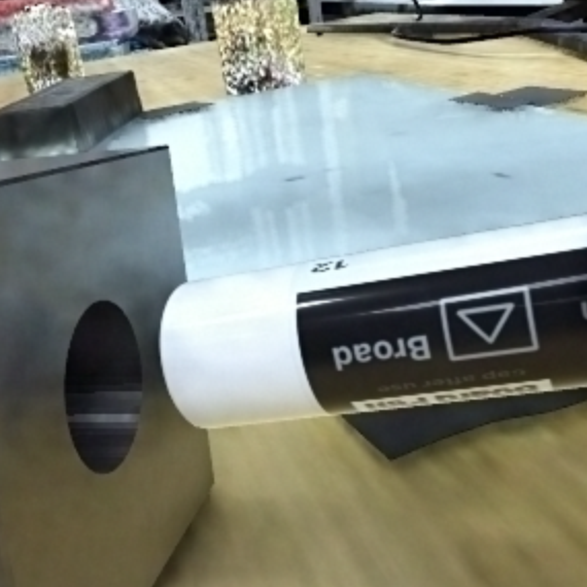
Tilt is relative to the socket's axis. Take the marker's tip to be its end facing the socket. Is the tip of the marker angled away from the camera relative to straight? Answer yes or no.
yes
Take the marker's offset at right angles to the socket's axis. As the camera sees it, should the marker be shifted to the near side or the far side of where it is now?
the far side
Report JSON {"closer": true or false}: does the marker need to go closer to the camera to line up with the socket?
{"closer": false}
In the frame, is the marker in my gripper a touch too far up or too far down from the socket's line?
up
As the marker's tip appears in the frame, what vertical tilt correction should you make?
Tip tilted up
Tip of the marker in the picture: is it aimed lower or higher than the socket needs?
lower
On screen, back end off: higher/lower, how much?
Higher, 5°
